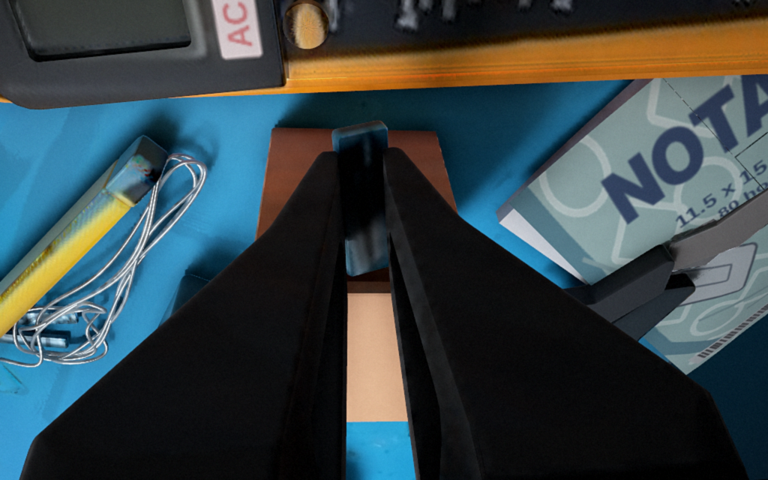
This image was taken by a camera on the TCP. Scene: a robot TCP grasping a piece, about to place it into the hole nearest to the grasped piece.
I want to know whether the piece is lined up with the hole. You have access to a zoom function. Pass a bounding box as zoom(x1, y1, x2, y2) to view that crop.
zoom(240, 20, 530, 310)
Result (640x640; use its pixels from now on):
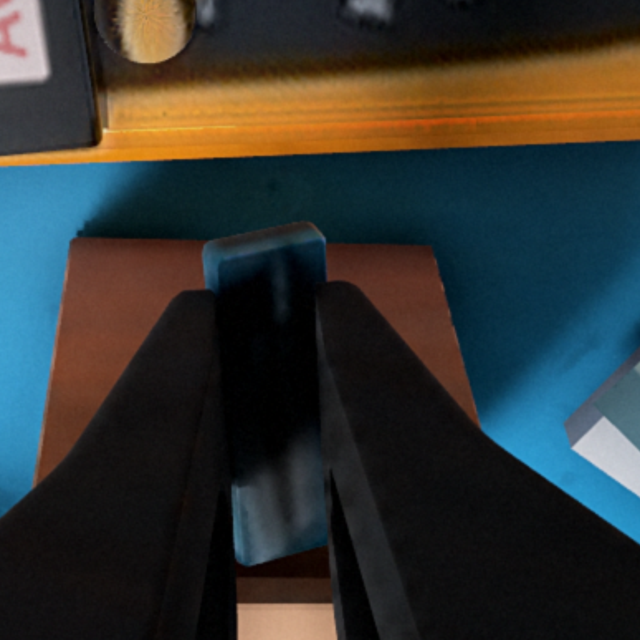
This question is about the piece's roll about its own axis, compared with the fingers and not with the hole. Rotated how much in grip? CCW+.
+19°
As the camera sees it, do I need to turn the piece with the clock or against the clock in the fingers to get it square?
with
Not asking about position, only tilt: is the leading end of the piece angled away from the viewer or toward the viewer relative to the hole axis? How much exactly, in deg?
1° toward
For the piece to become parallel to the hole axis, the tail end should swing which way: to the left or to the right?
Right
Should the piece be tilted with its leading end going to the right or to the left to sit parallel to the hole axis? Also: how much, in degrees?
5° left
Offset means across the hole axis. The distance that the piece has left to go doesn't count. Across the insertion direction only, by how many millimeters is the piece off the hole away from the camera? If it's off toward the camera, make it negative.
-3.0 mm
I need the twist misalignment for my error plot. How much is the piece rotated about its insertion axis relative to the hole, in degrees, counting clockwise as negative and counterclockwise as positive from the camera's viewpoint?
18°
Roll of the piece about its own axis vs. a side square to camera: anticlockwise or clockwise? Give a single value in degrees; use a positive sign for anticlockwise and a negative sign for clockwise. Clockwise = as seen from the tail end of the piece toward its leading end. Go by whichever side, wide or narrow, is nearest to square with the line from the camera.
+19
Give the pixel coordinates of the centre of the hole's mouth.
[287, 551]
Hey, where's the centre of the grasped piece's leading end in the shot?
[283, 546]
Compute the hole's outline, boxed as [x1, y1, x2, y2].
[214, 525, 360, 578]
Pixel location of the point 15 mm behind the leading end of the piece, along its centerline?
[274, 396]
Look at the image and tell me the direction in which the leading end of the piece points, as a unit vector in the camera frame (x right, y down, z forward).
[0.04, 0.82, 0.57]
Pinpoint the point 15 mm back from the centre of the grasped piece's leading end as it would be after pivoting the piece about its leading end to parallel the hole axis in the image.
[291, 398]
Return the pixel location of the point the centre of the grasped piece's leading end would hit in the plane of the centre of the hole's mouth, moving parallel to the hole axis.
[282, 572]
